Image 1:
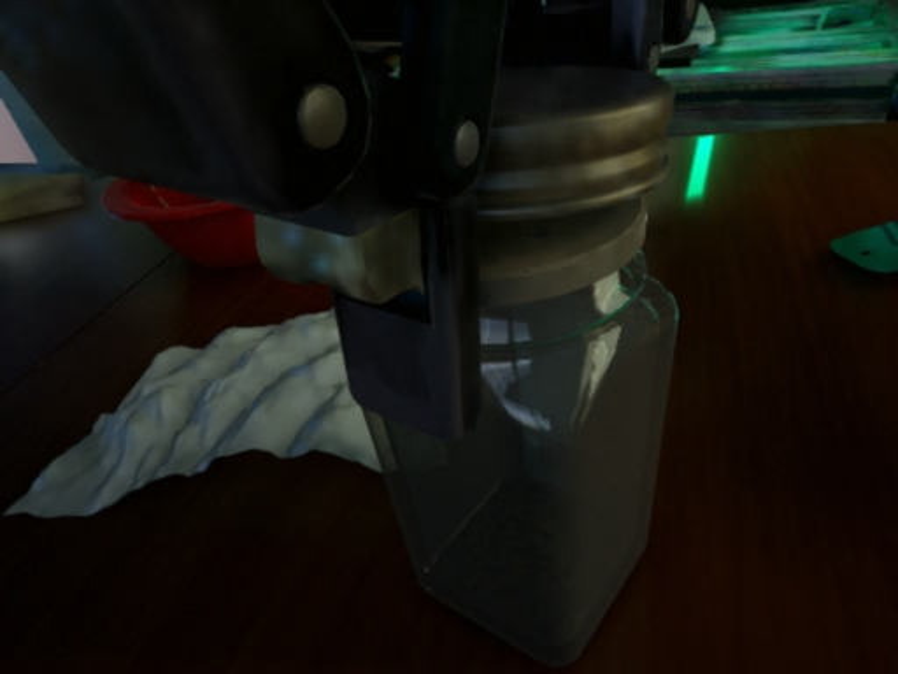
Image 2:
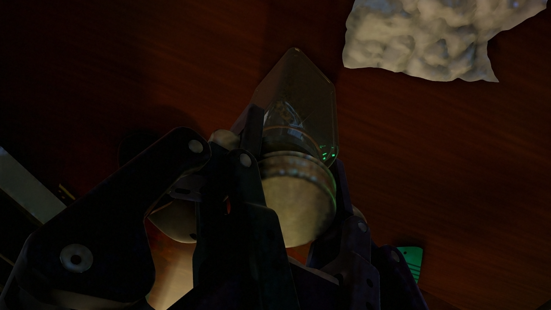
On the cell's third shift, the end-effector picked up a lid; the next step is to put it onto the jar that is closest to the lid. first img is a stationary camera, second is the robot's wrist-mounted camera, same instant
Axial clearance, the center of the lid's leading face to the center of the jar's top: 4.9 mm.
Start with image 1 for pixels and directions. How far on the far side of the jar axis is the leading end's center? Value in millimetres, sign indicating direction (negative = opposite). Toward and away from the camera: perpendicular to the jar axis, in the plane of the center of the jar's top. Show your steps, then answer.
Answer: Image 1: leading end at (505, 170), jar at (502, 210)
Image 2: leading end at (284, 193), jar at (276, 183)
Let g be the gap along the axis, d the offset away from image 1's camera, and s the offset to the right in image 1
s ≈ 1.2 mm
In image 1 it looks 6.1 mm out along the axis: 0.91 g + 0.41 d = 6.1
In image 2 it looks 3.8 mm across the axis (right is positive): 1.0 d - 0.01 s = 3.8
Solving: g = 5.0 mm, d = 3.8 mm
So: 3.8
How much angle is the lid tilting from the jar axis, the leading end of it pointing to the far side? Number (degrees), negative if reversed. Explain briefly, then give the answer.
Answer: If it were straight, the lid would be seen about 69° from end-on
It's seen about 74° from end-on
Its tail end leans 74 - 69 = 5° to the far side, so its leading end points to the near side
So: -5
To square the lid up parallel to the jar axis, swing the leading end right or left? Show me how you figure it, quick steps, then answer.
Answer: Leading end at (505, 170)
10 mm back along its center line: (504, 102)
If it were straight, that would be at (499, 104)
The difference has a component of 5.4 px right
At about 6.88 px/mm, that's 5.4 / 6.88 = 0.8 mm
Its tail end leans asin(0.8 / 10) = 5° that way, so its leading end points left
So: Right
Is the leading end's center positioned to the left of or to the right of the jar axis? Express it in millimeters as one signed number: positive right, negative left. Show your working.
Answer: Leading end at (505, 170), jar at (502, 210)
Gap along the axis ≈ 4.9 mm
Pushed straight on, it lands at (508, 199)
Its miss has a component of 7.7 px right
Scale that way ≈ 6.34 px/mm
Offset = 7.7 / 6.34 = 1.2 mm
So: 1.2
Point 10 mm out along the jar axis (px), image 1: (495, 147)
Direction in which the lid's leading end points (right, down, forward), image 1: [0.07, 0.85, 0.53]
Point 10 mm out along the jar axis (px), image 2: (274, 198)
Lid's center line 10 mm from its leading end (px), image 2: (284, 211)
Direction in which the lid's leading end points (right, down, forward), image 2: [0.02, -0.63, 0.78]
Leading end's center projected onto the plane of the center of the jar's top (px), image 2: (285, 186)
